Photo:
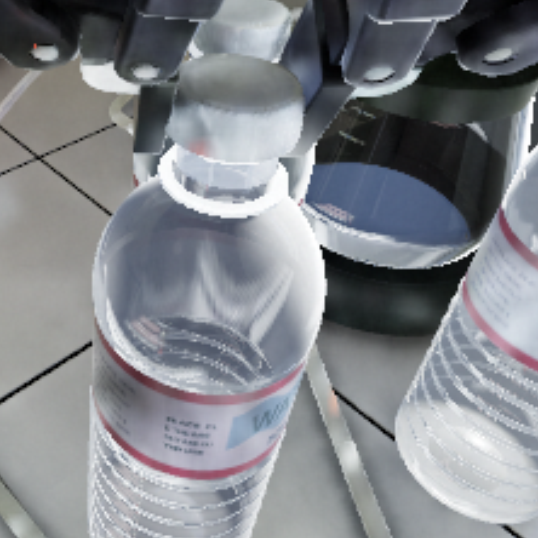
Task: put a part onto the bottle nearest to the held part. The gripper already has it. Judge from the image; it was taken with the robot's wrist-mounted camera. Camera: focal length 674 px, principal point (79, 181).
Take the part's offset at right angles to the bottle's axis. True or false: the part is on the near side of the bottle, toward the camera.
True
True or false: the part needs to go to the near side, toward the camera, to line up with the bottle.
False
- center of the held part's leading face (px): (229, 126)
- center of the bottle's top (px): (228, 136)
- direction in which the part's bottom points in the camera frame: [0.00, 0.81, 0.59]
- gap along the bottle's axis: 7.1 mm
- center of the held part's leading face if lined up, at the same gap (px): (233, 110)
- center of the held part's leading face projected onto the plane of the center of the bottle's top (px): (225, 152)
